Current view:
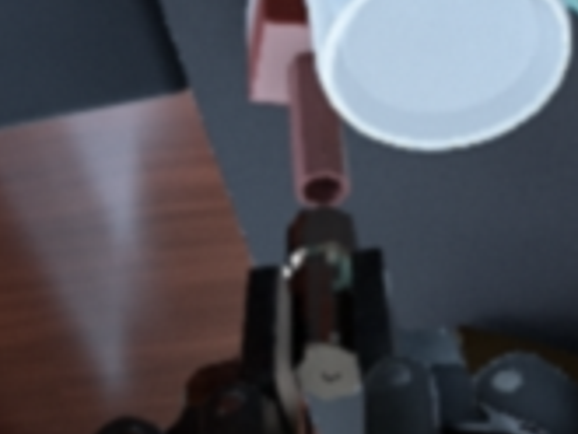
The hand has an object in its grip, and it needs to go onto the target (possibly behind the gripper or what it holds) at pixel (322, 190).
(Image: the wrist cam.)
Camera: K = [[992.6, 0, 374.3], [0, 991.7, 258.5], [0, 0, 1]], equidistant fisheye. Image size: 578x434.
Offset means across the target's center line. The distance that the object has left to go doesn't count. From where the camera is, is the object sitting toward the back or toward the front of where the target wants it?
back
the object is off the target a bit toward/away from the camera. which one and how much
away, 4 mm
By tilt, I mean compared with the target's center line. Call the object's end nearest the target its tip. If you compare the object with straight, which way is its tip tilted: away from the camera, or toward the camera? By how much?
Away from the camera, 15 degrees
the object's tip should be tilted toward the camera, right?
yes
